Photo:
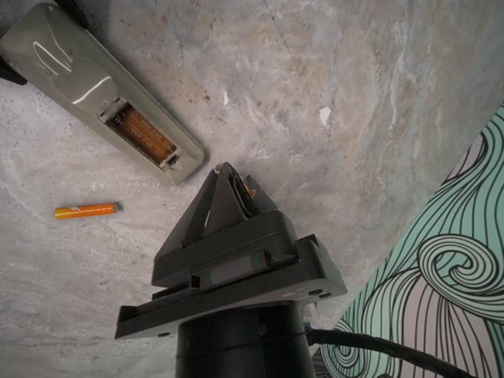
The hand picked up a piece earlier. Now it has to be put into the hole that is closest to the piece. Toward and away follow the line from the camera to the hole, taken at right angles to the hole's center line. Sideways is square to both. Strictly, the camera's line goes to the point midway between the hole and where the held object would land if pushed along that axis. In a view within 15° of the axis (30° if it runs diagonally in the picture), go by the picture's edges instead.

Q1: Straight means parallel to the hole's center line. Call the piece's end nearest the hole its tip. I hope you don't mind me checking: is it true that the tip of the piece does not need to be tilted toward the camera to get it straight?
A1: No

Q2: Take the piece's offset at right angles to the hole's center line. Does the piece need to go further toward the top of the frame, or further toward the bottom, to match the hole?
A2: Further toward the top

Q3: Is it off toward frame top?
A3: No

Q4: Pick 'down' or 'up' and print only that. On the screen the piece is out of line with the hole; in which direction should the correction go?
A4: up
